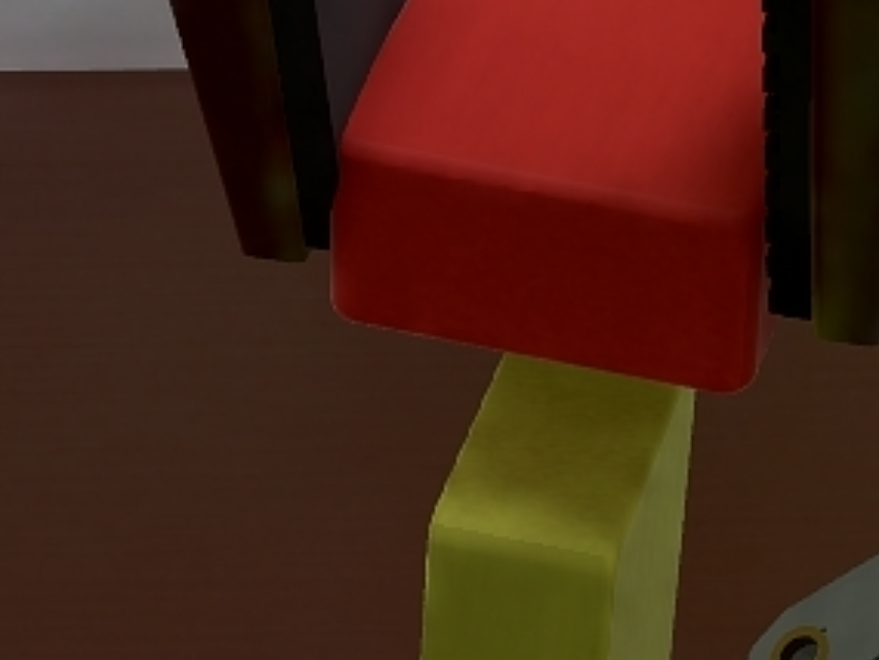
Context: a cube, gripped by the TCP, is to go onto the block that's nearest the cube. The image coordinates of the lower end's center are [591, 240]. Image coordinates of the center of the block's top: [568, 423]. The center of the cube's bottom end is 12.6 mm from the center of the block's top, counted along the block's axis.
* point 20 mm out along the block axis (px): [584, 181]
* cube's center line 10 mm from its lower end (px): [596, 122]
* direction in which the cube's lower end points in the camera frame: [-0.01, 0.80, 0.59]

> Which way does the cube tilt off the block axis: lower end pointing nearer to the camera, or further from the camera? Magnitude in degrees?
further, 3.8°

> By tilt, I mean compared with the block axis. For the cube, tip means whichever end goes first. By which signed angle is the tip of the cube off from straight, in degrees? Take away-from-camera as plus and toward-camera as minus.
+3.8°

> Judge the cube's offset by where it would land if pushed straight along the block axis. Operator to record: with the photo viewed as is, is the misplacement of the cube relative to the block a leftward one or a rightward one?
Rightward

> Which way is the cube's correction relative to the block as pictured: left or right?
Left

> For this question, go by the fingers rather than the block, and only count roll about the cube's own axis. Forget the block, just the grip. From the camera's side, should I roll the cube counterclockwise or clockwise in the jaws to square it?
counterclockwise
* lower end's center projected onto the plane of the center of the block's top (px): [581, 389]
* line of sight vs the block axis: 55.2°

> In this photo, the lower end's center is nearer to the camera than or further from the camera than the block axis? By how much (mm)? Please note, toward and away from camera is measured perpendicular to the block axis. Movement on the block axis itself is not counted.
further, 4.3 mm
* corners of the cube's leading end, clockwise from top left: [448, 86], [849, 159], [747, 407], [321, 324]

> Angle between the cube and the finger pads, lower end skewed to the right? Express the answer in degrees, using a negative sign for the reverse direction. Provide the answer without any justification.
0.0

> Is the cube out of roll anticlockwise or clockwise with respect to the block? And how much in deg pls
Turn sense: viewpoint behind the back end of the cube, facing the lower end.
clockwise, 2.3°
